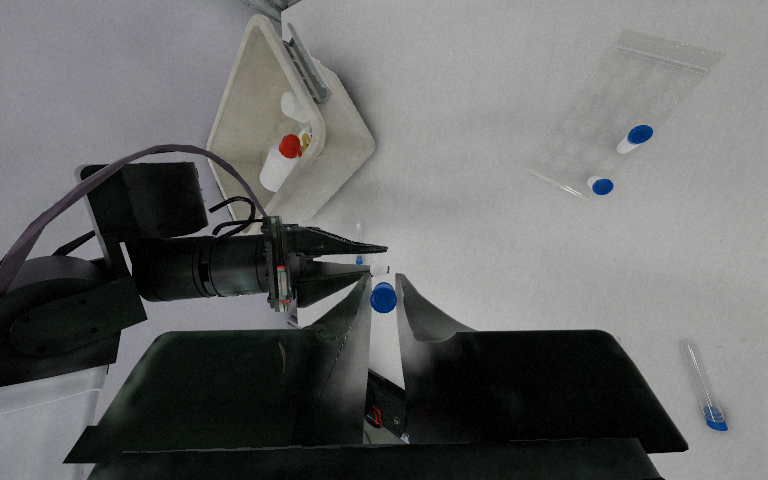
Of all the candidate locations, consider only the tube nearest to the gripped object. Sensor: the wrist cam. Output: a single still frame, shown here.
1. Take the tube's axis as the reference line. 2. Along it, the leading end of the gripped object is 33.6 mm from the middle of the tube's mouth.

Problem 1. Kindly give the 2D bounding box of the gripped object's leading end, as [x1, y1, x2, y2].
[373, 281, 393, 300]

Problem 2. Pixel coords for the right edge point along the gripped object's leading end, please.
(393, 291)

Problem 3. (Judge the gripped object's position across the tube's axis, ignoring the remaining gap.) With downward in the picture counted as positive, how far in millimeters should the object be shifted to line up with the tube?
-6 mm

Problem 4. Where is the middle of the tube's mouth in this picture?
(378, 269)

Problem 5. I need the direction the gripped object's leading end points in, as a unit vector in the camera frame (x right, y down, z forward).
[0.01, -0.07, 1.00]

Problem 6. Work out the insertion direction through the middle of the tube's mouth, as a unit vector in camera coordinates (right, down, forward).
[0.02, -0.06, 1.00]

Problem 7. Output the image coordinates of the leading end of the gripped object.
(383, 291)

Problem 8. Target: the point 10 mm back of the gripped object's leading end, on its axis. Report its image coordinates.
(383, 296)

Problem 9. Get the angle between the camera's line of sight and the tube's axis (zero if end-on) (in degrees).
11 degrees

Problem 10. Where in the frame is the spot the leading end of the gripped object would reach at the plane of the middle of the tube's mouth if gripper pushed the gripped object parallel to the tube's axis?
(384, 278)

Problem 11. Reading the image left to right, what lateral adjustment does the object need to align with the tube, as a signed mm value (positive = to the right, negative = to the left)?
-4 mm

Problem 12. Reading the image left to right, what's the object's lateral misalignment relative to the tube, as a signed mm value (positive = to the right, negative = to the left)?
+4 mm

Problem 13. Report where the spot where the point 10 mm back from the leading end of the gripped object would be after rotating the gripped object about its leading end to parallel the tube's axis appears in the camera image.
(383, 296)
